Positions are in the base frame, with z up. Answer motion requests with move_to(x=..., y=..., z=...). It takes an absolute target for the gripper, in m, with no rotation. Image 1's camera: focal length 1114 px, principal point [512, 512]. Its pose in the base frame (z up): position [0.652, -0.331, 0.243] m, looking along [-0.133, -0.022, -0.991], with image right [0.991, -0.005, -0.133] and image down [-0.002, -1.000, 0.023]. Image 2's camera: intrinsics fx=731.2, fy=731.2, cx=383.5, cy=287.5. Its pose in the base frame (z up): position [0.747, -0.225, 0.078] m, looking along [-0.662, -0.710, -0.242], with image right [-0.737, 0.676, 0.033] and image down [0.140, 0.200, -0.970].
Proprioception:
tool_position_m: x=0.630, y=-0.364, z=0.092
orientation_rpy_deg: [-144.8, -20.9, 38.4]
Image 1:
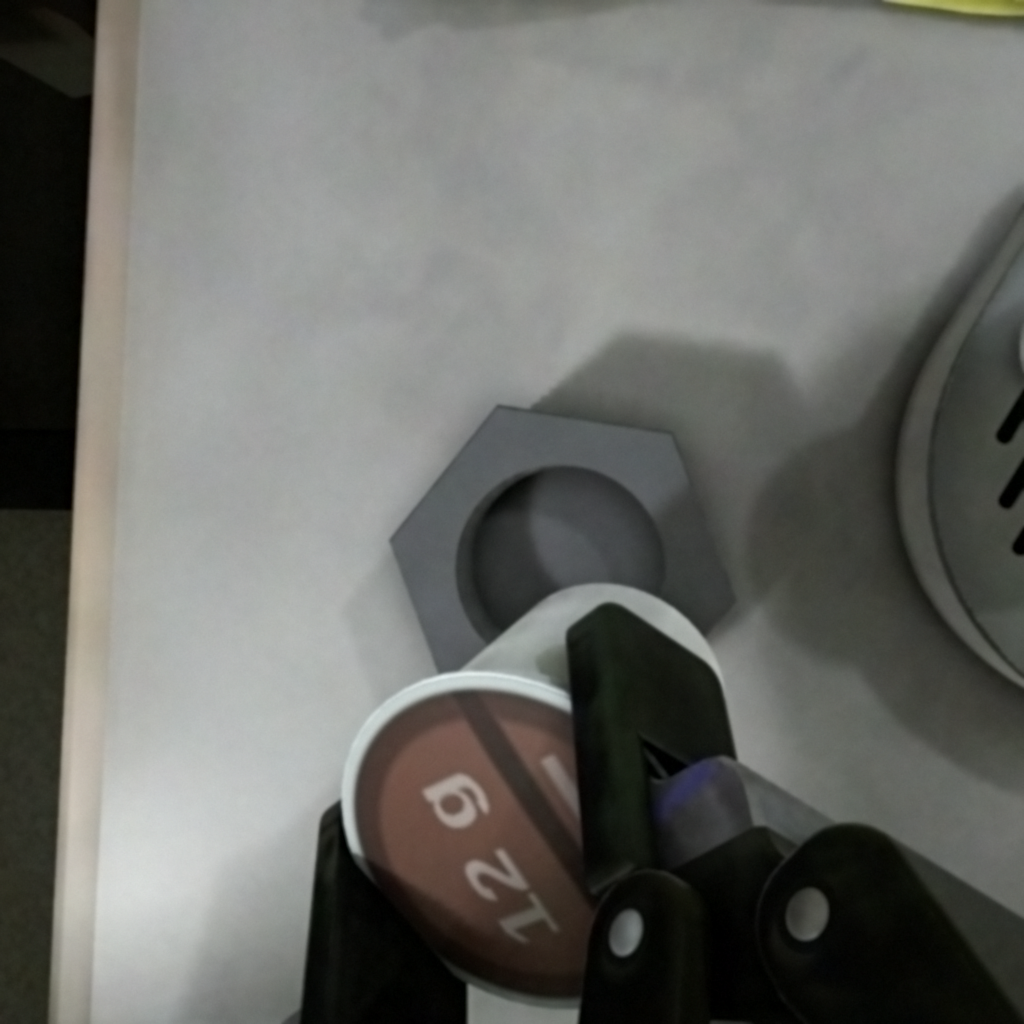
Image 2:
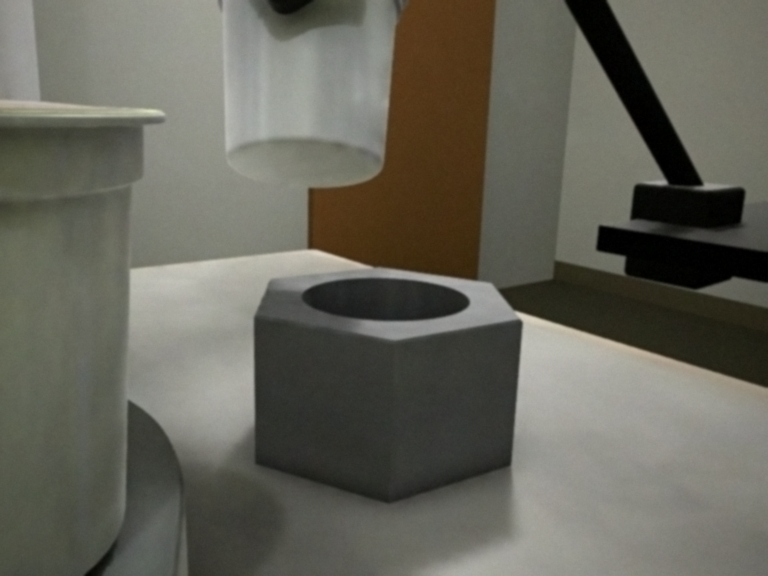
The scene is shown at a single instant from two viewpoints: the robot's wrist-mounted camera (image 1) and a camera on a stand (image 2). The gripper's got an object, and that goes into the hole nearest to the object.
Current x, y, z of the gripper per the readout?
x=0.630, y=-0.364, z=0.092

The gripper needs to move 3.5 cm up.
move_to(x=0.630, y=-0.364, z=0.127)

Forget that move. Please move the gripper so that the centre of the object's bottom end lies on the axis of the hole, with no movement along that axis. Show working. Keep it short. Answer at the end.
Now at x=0.630, y=-0.364, z=0.092
Move by x=-0.012, y=0.016, z=0.000
x: 0.630 - 0.012 = 0.618
y: -0.364 + 0.016 = -0.348
z: 0.092 + 0.000 = 0.092
=> move_to(x=0.618, y=-0.348, z=0.092)
